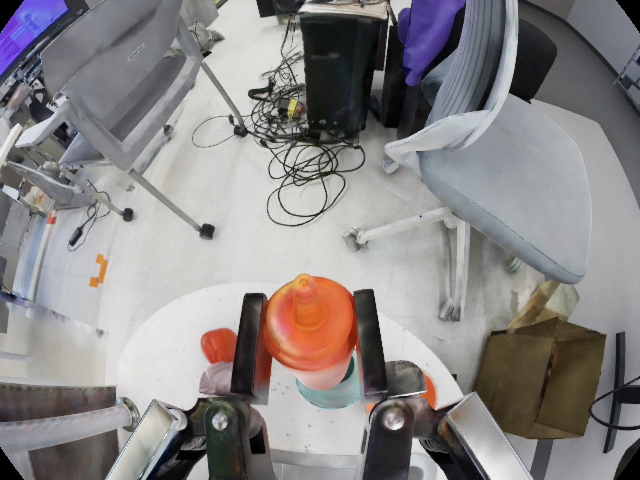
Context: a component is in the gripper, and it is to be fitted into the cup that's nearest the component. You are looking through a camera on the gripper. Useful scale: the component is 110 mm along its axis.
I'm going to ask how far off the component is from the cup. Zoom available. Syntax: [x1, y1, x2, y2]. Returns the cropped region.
[210, 240, 450, 480]
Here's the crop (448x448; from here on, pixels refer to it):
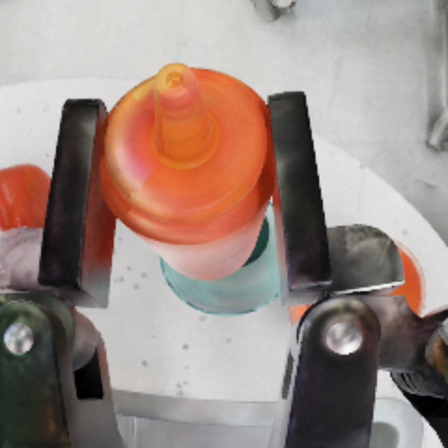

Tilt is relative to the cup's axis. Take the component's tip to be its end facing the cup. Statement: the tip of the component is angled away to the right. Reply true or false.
false

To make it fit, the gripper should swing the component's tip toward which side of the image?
Right

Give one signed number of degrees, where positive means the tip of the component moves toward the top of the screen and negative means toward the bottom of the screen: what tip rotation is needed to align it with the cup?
12

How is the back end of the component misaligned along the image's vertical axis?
Tilted up

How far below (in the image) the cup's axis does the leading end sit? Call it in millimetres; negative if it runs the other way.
-8.8

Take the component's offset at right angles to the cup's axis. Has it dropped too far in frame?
No

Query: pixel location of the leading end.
(206, 231)

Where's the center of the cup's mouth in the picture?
(228, 254)

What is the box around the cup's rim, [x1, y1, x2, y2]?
[162, 192, 294, 313]

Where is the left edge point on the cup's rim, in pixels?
(162, 253)

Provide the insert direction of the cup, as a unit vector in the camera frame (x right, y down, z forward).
[0.07, 0.36, 0.93]

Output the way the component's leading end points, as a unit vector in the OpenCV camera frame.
[0.02, 0.55, 0.84]

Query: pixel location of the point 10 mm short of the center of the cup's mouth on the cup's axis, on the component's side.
(227, 258)

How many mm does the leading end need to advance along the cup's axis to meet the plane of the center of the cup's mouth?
Unclear when looking along the axis: roughly 0 to 9 mm. A look from the side would help.

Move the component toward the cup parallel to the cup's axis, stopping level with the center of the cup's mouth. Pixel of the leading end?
(207, 230)

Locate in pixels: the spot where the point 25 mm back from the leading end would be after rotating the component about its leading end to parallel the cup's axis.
(200, 240)

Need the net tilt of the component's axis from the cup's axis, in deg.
13
